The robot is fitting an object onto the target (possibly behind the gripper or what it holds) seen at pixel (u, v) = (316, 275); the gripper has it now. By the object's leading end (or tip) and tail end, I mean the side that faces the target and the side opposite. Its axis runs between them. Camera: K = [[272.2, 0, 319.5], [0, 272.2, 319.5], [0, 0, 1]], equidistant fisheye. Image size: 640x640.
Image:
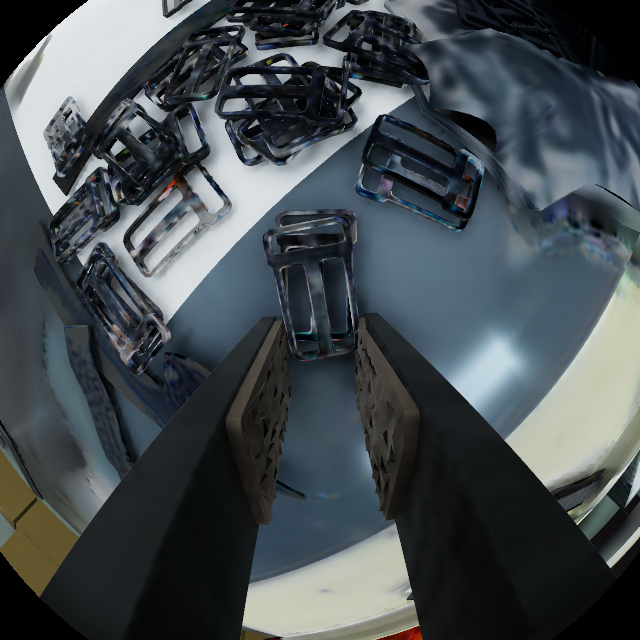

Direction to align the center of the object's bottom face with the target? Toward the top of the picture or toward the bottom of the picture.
up

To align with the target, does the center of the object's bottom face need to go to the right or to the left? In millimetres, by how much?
0 mm

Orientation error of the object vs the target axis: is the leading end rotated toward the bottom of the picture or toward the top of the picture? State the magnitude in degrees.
5 deg up

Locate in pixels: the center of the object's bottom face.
(316, 291)

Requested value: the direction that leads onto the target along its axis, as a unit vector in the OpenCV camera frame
[-0.02, -0.19, 0.98]

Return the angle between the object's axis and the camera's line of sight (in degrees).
10

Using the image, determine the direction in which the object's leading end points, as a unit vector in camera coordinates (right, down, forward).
[-0.01, -0.28, 0.96]

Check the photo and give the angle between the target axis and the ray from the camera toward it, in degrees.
2

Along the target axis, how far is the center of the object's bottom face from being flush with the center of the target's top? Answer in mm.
Unclear when looking along the axis: roughly 0 to 9 mm. A side view would help.

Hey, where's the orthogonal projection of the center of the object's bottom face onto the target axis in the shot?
(316, 275)

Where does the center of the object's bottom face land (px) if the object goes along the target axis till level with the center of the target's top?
(316, 290)
